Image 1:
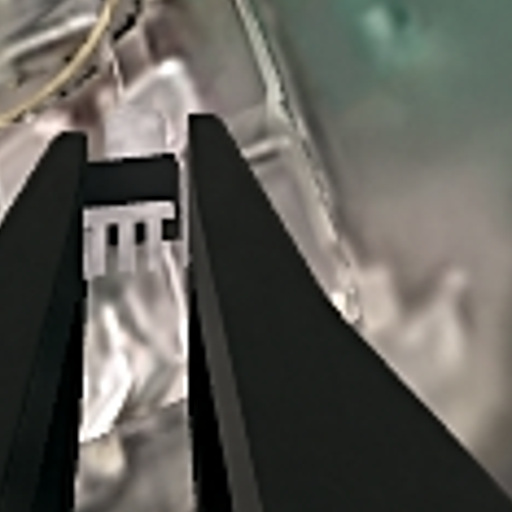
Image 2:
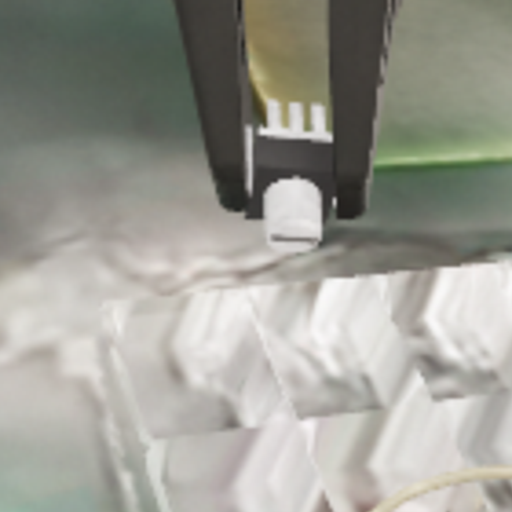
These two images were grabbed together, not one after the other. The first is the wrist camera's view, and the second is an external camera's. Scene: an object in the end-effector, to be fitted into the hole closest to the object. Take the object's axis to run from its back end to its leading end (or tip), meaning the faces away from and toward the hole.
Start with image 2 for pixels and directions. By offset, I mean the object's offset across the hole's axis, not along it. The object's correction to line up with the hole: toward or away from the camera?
Toward
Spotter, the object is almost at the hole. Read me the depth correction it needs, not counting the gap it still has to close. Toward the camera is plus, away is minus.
+1.8 mm
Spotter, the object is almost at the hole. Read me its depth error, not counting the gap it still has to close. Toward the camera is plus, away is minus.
-1.8 mm
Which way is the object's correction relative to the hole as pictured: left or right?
Left
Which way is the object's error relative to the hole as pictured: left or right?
Right
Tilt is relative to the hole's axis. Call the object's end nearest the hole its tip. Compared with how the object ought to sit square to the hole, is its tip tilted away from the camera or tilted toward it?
Away from the camera
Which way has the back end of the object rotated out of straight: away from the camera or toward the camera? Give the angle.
Toward the camera, 13°
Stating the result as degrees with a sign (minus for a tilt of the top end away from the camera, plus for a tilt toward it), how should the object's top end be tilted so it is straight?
-13°
